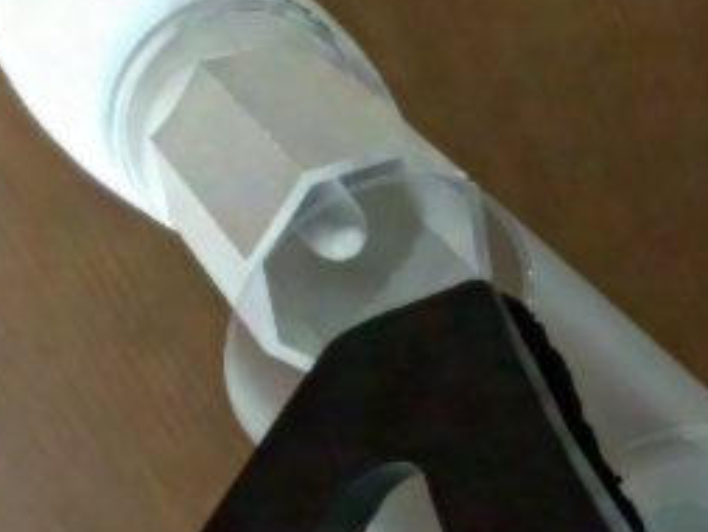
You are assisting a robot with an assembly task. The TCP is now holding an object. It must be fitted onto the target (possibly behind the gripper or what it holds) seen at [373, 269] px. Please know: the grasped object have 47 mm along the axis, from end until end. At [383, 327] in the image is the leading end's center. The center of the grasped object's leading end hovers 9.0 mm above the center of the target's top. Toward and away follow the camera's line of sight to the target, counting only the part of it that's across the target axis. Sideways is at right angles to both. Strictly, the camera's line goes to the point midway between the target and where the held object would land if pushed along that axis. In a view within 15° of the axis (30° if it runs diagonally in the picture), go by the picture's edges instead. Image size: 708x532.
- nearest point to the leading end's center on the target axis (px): [408, 306]
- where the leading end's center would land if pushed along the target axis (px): [349, 288]
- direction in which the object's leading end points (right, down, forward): [-0.46, -0.40, 0.80]

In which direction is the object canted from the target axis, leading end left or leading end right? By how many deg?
1 degree left

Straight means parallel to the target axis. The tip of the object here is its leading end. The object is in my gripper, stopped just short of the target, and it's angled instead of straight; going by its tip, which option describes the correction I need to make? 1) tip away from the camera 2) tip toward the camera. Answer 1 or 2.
1

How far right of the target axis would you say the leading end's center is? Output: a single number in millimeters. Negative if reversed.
-3.0

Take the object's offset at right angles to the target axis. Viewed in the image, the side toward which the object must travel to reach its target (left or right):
Right
